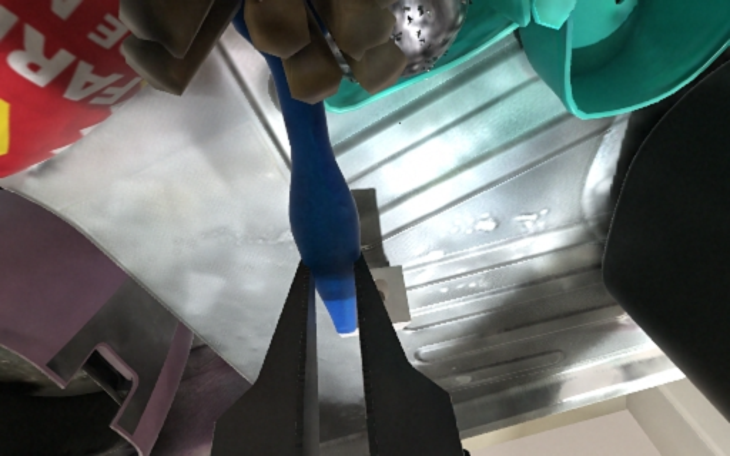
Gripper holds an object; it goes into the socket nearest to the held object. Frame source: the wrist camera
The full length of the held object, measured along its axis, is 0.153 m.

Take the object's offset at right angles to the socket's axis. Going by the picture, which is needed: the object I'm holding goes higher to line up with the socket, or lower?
higher
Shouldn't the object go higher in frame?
Yes
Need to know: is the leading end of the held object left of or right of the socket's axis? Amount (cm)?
1.28 cm left
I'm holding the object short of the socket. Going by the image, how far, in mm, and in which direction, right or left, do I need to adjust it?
12.8 mm, right
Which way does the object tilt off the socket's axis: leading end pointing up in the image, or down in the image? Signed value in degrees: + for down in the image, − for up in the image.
7
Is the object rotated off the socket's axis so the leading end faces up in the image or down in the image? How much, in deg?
7 degrees down
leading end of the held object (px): [346, 327]
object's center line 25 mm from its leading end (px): [343, 313]
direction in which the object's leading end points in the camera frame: [0.00, 0.47, 0.88]
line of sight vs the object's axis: 12 degrees
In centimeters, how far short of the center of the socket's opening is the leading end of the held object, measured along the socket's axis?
Unclear from nearly end-on: about 1.40 to 3.20 cm. A side view would help.
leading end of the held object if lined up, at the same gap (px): [375, 283]
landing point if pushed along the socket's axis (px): [347, 330]
